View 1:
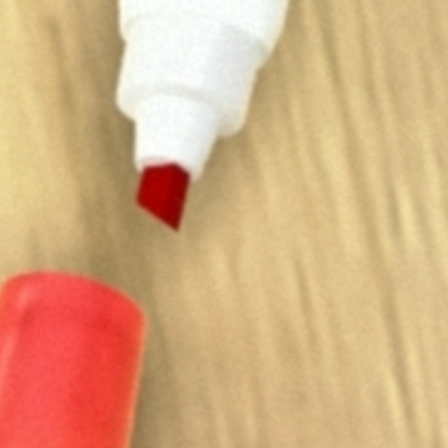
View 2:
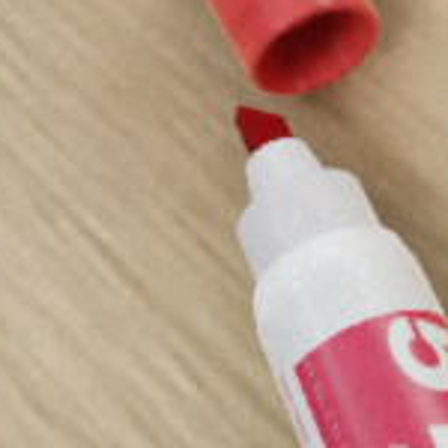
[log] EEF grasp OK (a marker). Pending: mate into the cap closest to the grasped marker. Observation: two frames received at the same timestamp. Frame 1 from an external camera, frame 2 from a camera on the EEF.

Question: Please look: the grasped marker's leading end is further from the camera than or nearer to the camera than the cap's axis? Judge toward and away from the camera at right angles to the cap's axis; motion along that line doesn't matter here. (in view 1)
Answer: Nearer
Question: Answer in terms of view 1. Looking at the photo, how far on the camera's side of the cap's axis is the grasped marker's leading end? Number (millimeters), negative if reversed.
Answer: 8.3
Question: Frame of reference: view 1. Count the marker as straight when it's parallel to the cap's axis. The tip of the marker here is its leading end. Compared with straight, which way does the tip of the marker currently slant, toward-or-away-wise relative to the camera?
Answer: Away from the camera
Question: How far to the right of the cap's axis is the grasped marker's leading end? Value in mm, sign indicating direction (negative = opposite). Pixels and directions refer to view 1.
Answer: 6.7
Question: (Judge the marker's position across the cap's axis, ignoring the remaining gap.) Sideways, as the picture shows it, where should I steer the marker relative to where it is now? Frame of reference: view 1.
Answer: Further left
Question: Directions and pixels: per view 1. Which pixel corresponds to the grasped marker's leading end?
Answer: [160, 229]
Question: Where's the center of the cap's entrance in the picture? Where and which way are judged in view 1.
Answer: [72, 307]
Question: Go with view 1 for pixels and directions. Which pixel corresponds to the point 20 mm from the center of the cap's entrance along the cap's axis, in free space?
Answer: [113, 130]
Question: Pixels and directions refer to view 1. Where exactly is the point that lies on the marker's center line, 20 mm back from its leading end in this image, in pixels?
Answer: [199, 46]
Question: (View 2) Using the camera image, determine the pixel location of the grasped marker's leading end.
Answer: [247, 110]
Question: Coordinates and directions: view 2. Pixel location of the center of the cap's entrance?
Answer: [315, 51]
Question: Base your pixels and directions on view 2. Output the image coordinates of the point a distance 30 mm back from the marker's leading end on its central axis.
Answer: [356, 359]
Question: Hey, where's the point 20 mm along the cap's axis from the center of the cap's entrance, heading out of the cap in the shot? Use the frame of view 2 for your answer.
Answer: [390, 203]
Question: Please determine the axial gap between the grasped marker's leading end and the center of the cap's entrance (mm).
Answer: 6.4 mm
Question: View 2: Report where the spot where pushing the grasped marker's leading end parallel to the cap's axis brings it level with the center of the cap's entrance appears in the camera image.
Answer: [224, 62]
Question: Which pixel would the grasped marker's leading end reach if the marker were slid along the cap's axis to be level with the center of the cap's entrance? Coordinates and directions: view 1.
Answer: [147, 287]
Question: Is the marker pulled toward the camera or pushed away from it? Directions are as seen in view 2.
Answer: pulled
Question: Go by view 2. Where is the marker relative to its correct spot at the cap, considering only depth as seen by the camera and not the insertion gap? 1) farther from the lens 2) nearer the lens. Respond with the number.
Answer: 2
